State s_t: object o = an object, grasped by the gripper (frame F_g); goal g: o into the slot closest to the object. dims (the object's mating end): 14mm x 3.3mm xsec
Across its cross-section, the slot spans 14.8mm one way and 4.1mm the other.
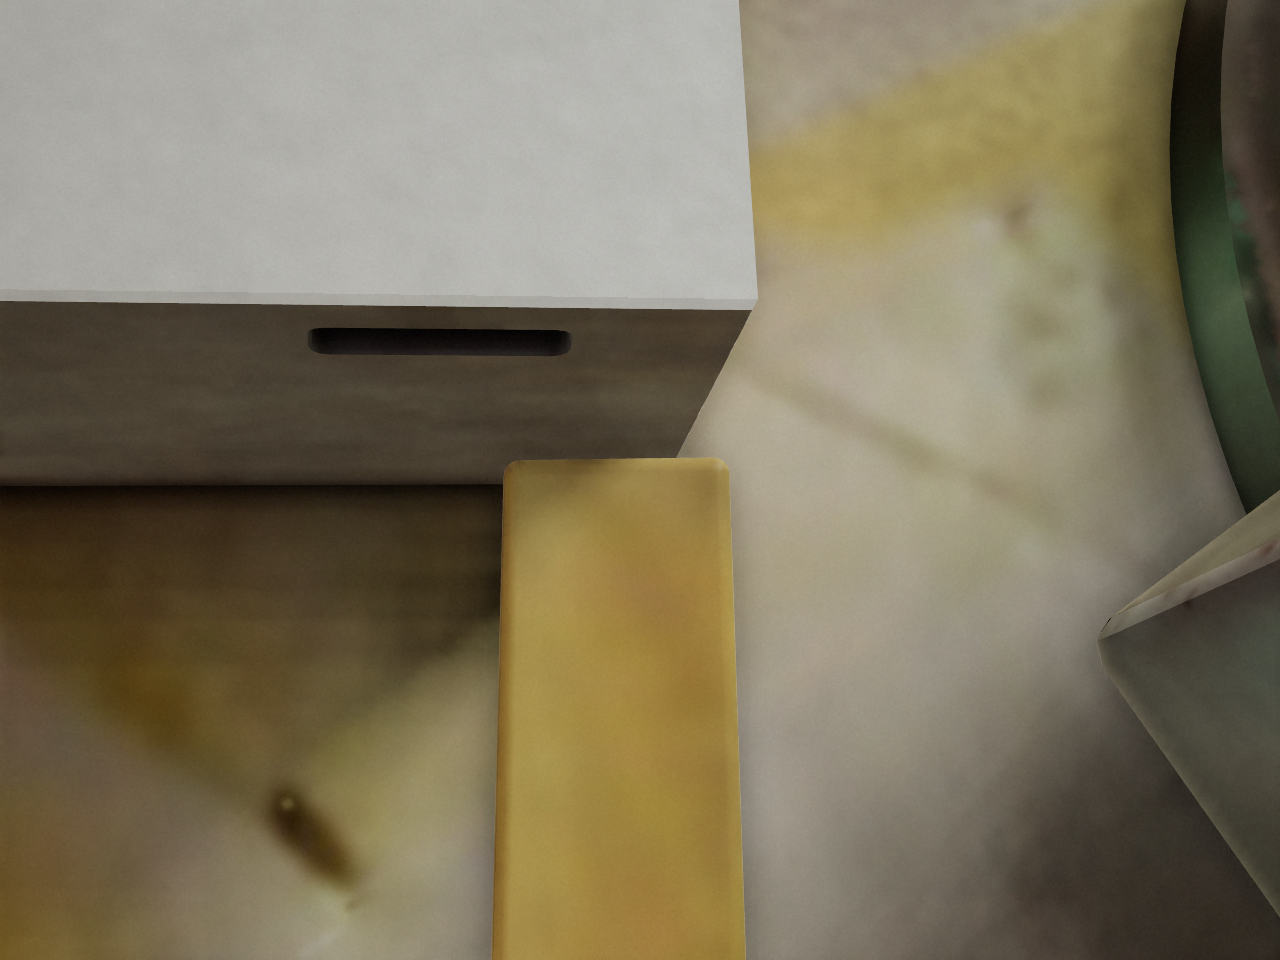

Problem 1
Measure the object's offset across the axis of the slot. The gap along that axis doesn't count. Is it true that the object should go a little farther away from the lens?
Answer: No
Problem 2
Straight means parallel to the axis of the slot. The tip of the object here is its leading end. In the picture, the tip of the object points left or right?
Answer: right
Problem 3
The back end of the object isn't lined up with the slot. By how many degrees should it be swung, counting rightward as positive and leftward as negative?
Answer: +1.5°
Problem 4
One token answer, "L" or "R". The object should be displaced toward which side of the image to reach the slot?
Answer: L
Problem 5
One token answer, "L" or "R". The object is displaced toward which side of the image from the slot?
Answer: R
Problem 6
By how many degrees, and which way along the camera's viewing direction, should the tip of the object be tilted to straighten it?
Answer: 3.1° away from the camera
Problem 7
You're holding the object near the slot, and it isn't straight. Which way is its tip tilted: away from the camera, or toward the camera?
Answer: toward
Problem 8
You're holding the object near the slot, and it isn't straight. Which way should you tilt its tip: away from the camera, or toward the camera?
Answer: away
